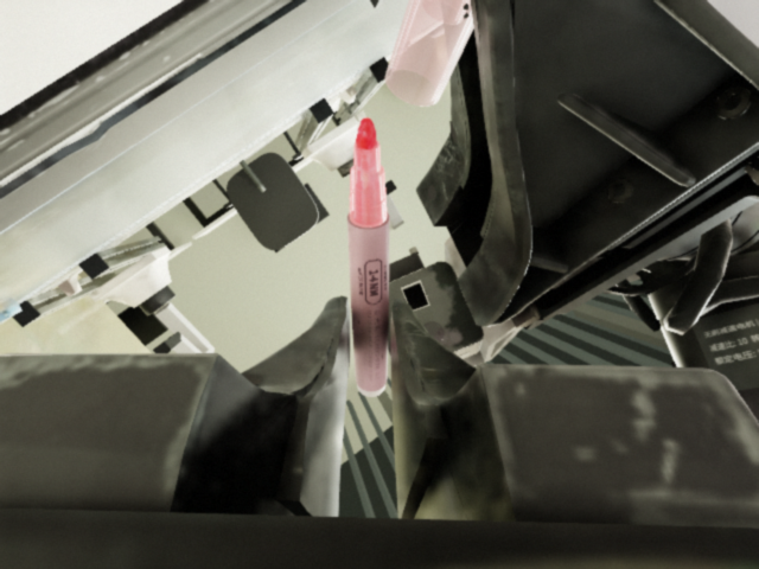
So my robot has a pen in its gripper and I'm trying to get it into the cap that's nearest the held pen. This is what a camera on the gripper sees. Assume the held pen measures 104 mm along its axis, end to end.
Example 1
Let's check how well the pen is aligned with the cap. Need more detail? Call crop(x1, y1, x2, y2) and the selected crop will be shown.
crop(290, 40, 500, 250)
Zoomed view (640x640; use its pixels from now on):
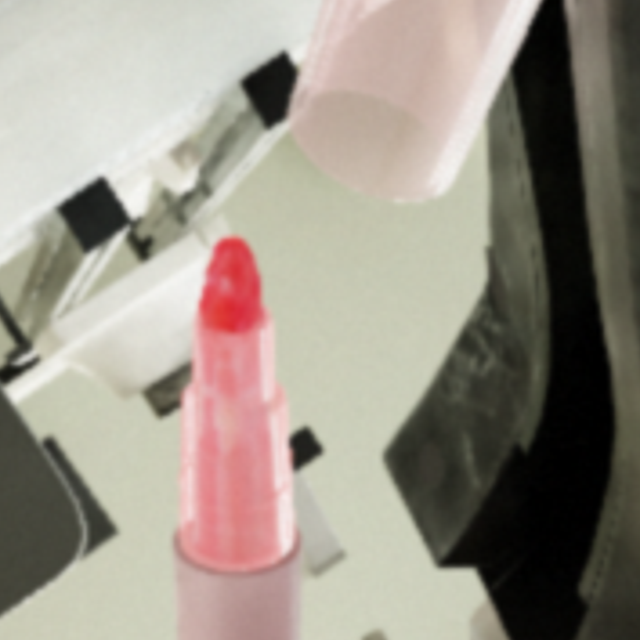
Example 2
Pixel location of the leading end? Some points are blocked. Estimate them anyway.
(233, 237)
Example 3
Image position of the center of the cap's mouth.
(373, 140)
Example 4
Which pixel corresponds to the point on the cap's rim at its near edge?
(359, 184)
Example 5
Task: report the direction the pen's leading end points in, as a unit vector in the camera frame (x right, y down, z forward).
[0.00, -0.73, -0.69]
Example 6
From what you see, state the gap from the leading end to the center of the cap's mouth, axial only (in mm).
8.5 mm
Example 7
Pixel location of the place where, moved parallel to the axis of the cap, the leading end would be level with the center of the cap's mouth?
(266, 134)
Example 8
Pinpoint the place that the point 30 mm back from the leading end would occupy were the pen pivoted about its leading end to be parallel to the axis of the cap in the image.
(147, 504)
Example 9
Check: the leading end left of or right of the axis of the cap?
Left
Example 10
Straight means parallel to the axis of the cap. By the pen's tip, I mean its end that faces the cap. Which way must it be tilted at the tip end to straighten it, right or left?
right
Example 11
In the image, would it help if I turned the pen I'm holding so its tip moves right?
Yes
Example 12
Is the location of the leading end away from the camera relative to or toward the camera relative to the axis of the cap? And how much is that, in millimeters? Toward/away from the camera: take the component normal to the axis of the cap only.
Toward, 4.3 mm
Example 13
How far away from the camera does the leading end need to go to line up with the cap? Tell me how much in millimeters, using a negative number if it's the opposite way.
4.3
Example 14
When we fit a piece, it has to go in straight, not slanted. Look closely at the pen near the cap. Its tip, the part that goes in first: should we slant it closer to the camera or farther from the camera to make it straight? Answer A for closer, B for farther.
A
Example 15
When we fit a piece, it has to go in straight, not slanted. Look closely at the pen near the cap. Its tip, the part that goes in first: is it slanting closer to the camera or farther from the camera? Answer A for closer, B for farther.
B
